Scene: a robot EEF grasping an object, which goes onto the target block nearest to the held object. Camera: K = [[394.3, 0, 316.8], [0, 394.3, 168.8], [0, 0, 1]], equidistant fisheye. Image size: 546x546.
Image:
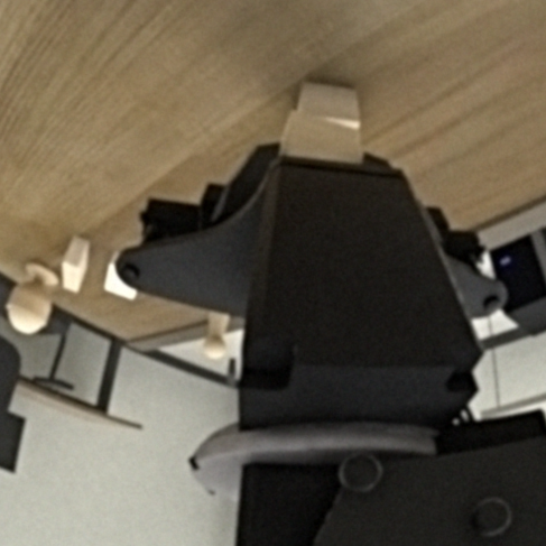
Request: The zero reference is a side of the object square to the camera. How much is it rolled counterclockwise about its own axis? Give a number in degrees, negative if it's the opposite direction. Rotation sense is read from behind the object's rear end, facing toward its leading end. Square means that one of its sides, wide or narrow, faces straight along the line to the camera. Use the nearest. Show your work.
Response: Across its leading end, its midline runs from (282, 135) to (346, 153)
Square to the camera, that would run from (281, 143) to (348, 146)
So it's rolled about 17° clockwise
=> -17
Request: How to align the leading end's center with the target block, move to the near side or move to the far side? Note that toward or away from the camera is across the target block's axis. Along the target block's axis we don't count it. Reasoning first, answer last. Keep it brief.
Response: Leading end at (314, 144), target block at (324, 141)
Gap along the axis ≈ 21.9 mm
Pushed straight on, it lands at (315, 112)
Its miss has a component of 28.2 px to the near side
Scale that way ≈ 1.67 px/mm
Offset = 28.2 / 1.67 = 16.9 mm
=> far side
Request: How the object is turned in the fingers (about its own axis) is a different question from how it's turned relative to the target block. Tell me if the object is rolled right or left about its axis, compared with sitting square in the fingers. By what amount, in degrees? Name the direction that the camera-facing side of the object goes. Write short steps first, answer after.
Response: Across its leading end, its midline runs from (282, 135) to (346, 153)
Square in the fingers, that would run from (281, 140) to (348, 148)
So it's rolled about 11° right
=> right, 11°
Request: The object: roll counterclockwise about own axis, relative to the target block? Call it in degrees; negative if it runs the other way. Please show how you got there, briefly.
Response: Across its leading end, its midline runs from (282, 135) to (346, 153)
Matched to the target block, that would run from (281, 139) to (348, 149)
So it's rolled about 9° clockwise
=> -9
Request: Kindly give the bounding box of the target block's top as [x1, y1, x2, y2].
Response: [292, 113, 360, 165]
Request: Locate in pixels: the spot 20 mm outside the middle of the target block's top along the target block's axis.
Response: (324, 170)
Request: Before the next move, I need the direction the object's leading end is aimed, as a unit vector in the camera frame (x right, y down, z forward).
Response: [0.02, -0.69, 0.72]
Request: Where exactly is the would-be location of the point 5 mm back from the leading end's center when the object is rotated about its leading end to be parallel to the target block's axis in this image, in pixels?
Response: (314, 152)
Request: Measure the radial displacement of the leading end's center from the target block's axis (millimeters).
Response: 17.5 mm
